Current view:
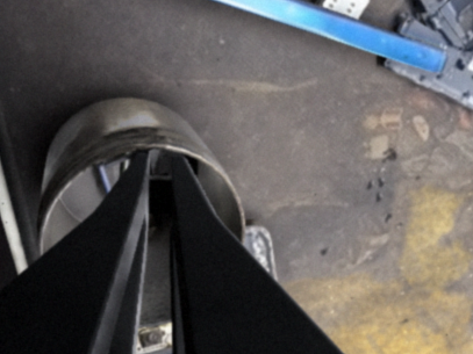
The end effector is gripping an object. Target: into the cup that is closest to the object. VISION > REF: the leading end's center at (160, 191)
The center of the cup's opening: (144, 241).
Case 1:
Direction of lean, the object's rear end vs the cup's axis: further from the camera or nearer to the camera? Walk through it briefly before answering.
Leading end at (160, 191)
10 mm back along its center line: (161, 199)
If it were straight, that would be at (167, 208)
The difference has a component of 9.7 px nearer to the camera
At about 3.71 px/mm, that's 9.7 / 3.71 = 2.6 mm
Its rear end leans asin(2.6 / 10) = 15° that way, so its leading end points further from the camera
=> Nearer
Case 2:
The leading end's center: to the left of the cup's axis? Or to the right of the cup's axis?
Right
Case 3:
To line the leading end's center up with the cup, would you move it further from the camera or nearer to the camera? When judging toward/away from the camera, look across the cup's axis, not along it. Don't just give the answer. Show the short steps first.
Leading end at (160, 191), cup at (144, 241)
Gap along the axis ≈ 1.6 mm
Pushed straight in, it lands at (159, 189)
Its miss has a component of 44.7 px nearer to the camera
Scale that way ≈ 3.33 px/mm
Offset = 44.7 / 3.33 = 13.4 mm
=> Further
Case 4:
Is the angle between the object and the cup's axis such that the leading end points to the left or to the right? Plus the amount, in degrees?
Right, 4 degrees
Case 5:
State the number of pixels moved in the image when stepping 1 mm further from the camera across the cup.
3.3
